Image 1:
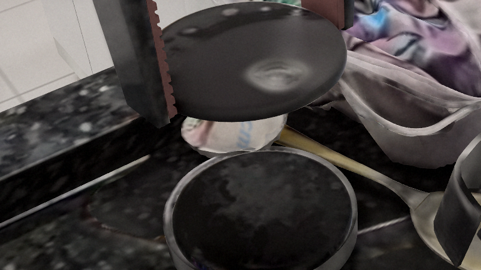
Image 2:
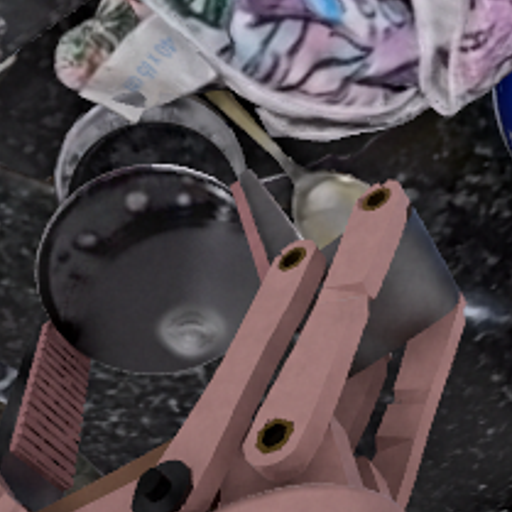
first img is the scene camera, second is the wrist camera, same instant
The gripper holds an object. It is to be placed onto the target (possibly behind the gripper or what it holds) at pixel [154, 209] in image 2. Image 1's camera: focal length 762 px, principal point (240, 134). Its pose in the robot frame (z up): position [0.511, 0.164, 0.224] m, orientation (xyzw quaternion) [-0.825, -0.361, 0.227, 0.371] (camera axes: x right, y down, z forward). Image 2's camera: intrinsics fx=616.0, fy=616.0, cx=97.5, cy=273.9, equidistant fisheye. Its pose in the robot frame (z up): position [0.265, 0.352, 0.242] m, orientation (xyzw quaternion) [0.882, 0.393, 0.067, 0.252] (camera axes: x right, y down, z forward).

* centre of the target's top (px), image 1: (260, 206)
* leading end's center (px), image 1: (243, 60)
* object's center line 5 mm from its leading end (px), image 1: (242, 48)
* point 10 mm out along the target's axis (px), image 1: (258, 187)
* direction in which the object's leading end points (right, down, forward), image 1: [0.09, 0.78, 0.61]
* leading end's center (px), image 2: (154, 275)
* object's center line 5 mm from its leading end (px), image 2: (154, 283)
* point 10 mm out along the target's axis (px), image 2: (154, 220)
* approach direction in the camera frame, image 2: [0.08, -0.50, 0.86]
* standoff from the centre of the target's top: 63.0 mm
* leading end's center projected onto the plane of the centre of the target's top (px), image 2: (153, 194)
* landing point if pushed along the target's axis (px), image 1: (260, 195)
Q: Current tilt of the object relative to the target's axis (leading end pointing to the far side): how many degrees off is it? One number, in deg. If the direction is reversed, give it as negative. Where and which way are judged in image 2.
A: 1
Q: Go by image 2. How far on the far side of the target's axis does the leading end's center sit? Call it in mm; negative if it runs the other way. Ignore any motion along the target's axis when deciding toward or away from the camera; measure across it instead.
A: -6.3
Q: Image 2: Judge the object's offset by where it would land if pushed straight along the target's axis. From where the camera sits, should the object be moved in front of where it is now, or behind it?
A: behind
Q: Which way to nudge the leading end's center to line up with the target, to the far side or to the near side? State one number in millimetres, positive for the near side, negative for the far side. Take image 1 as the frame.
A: 6.3
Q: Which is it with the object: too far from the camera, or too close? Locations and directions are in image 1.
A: Too far from the camera, 6.3 mm.
